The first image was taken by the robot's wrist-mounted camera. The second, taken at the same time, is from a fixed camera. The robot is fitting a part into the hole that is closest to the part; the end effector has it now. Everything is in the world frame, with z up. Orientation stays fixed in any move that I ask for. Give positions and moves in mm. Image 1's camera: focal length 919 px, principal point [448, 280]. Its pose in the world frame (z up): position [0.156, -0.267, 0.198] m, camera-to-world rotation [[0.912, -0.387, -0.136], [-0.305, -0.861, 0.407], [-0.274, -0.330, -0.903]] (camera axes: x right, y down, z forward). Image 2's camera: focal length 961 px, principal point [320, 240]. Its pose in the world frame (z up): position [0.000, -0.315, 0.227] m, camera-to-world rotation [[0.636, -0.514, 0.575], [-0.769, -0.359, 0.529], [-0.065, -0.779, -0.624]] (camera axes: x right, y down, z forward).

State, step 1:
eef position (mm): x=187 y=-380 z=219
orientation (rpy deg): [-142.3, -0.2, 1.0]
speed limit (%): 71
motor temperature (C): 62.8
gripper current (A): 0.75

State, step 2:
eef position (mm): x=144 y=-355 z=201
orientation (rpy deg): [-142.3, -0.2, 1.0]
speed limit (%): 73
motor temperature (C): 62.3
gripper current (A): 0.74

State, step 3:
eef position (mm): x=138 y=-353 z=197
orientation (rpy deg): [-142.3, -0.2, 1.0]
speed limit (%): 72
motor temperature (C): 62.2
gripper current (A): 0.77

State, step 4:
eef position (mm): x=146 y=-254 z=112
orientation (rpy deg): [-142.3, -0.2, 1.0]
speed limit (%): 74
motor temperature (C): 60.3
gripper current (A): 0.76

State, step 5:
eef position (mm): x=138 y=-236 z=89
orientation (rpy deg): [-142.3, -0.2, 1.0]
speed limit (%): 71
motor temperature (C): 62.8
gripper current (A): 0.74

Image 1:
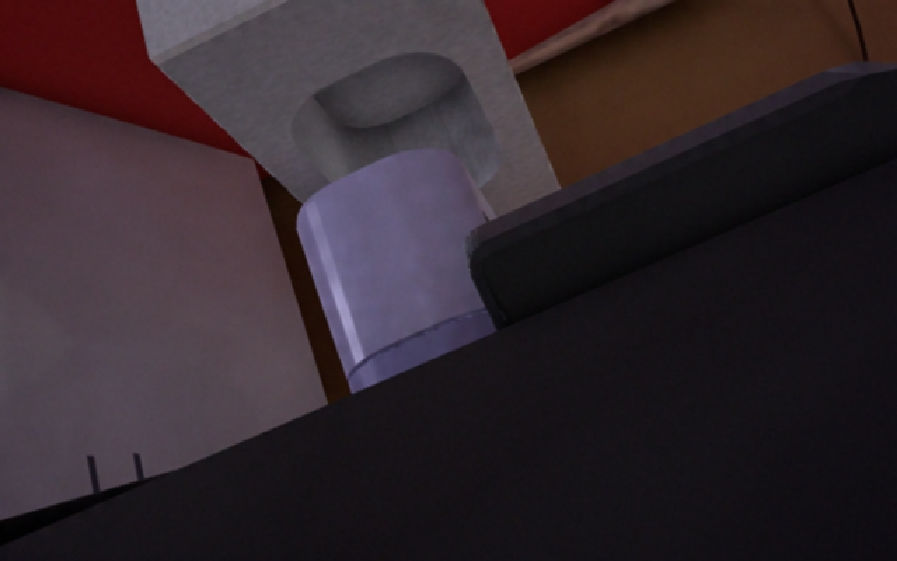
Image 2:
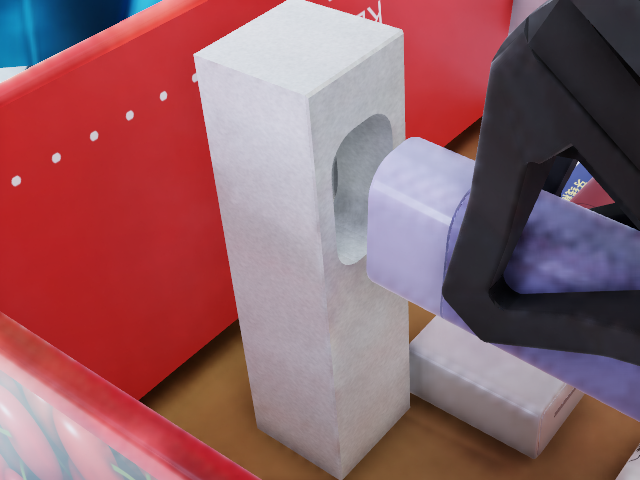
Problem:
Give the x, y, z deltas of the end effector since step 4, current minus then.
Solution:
x=-8 y=18 z=-23

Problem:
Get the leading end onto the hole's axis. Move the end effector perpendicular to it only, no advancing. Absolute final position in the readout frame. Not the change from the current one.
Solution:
x=141 y=-236 z=88

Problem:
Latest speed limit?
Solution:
71%
